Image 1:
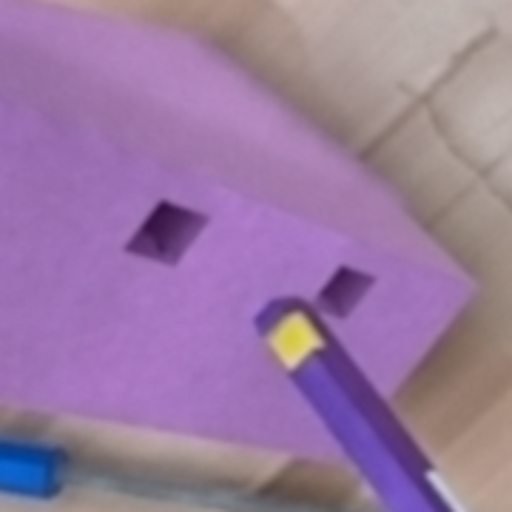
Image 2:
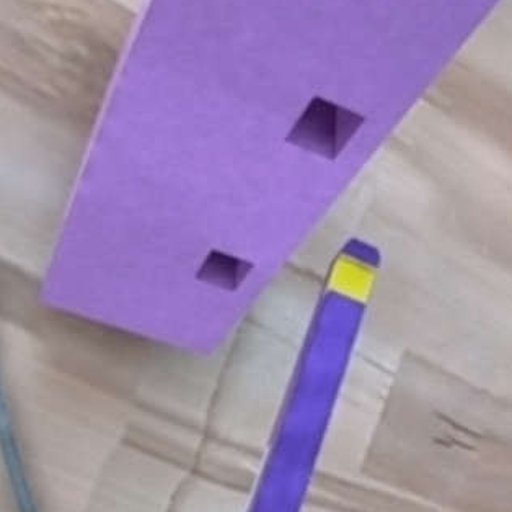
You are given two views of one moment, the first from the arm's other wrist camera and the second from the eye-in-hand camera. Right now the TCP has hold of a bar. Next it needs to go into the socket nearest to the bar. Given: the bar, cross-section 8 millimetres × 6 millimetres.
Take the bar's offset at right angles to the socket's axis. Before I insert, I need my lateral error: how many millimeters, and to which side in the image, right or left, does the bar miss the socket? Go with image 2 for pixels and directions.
6.4 mm, right
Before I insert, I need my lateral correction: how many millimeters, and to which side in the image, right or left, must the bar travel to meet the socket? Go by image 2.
6.4 mm, left
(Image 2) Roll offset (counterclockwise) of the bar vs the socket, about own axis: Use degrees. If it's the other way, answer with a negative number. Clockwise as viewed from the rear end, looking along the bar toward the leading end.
9
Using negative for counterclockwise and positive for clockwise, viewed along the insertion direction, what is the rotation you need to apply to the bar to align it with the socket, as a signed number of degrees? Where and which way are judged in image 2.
+9°
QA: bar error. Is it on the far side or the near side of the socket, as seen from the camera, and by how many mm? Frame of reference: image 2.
Far side, 1.1 mm
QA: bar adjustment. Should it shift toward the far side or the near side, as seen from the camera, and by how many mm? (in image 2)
Near side, 1.1 mm
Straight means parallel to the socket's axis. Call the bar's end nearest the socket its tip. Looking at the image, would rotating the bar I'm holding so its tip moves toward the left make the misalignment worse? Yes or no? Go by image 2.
No
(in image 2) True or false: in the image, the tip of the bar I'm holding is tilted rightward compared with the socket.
True
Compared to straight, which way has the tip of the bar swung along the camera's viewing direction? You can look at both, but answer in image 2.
Toward the camera
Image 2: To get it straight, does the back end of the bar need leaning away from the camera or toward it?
Toward the camera
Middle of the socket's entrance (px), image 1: (167, 233)
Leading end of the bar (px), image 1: (274, 305)
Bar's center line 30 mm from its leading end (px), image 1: (396, 467)
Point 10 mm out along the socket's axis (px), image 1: (200, 271)
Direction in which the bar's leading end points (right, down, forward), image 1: [-0.61, -0.73, 0.31]
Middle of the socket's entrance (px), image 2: (324, 129)
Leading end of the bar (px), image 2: (358, 250)
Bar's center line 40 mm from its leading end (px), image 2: (276, 495)
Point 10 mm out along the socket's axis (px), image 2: (322, 168)
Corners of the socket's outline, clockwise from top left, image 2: (314, 94), (367, 117), (333, 161), (283, 140)
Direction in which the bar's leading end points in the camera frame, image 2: [0.31, -0.85, 0.43]
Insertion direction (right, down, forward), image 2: [0.06, -0.81, 0.58]
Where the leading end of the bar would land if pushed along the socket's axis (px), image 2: (360, 134)
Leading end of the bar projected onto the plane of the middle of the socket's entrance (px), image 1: (182, 200)
